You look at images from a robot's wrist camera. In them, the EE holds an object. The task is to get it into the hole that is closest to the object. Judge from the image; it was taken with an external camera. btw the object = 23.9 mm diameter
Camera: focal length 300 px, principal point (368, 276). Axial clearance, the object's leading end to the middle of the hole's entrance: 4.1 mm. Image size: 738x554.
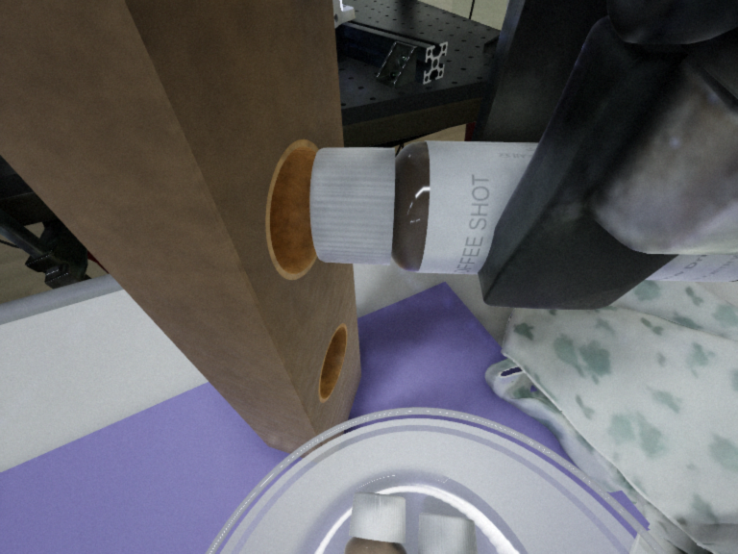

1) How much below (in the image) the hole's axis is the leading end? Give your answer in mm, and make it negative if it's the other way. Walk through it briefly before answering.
Leading end at (321, 207), hole at (304, 213)
Gap along the axis ≈ 4.1 mm
Pushed straight in, it lands at (301, 204)
Its miss has a component of 8.8 px up in the image
Scale that way ≈ 5.16 px/mm
Offset = 8.8 / 5.16 = 1.7 mm
Answer: -1.7

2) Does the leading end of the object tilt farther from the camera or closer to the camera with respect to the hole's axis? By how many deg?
closer, 11°

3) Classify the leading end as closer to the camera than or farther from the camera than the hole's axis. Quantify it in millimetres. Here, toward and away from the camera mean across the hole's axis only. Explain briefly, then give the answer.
Leading end at (321, 207), hole at (304, 213)
Gap along the axis ≈ 4.1 mm
Pushed straight in, it lands at (301, 204)
Its miss has a component of 3.5 px closer to the camera
Scale that way ≈ 2.26 px/mm
Offset = 3.5 / 2.26 = 1.5 mm
Answer: closer, 1.5 mm

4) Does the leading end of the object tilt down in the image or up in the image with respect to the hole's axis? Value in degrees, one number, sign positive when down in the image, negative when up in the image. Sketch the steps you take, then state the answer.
Leading end at (321, 207)
30 mm back along its center line: (478, 211)
If it were straight, that would be at (483, 231)
The difference has a component of 21.2 px up in the image
At about 5.71 px/mm, that's 21.2 / 5.71 = 3.7 mm
Its back end leans asin(3.7 / 30) = 7° that way, so its leading end points down in the image
Answer: 7
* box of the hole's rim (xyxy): [269, 146, 327, 274]
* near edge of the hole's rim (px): (270, 209)
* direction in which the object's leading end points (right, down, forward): [-1.00, -0.03, 0.03]
